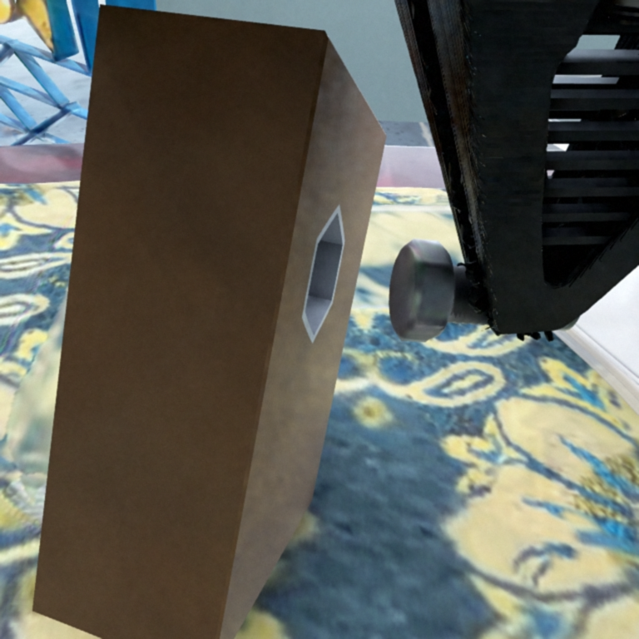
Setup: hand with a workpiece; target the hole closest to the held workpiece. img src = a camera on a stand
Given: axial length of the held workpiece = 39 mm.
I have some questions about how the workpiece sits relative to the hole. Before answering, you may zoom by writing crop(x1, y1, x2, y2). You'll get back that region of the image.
crop(260, 110, 510, 360)
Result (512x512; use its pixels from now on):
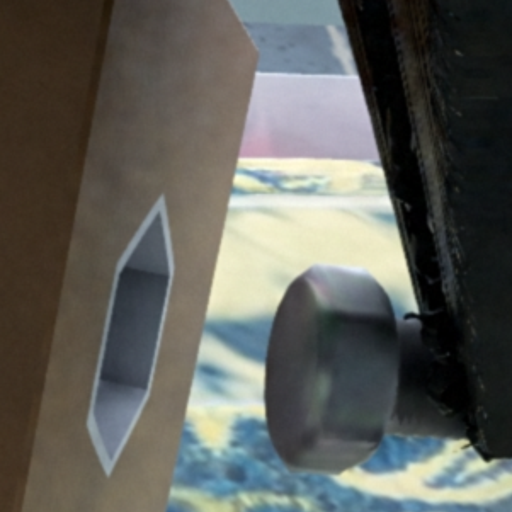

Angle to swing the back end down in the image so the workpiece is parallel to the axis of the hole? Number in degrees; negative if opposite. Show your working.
Leading end at (288, 368)
10 mm back along its center line: (381, 375)
If it were straight, that would be at (386, 389)
The difference has a component of 12.6 px up in the image
At about 9.83 px/mm, that's 12.6 / 9.83 = 1.3 mm
Its back end leans asin(1.3 / 10) = 7° that way, so its leading end points down in the image
Answer: 7

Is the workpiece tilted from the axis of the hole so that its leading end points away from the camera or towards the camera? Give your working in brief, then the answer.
If it were straight, the workpiece would be seen about 86° from end-on
It's seen about 107° from end-on
Its back end leans 107 - 86 = 21° away from the camera, so its leading end points towards the camera
Answer: towards
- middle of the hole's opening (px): (134, 338)
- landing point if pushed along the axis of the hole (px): (132, 334)
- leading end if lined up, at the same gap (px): (289, 371)
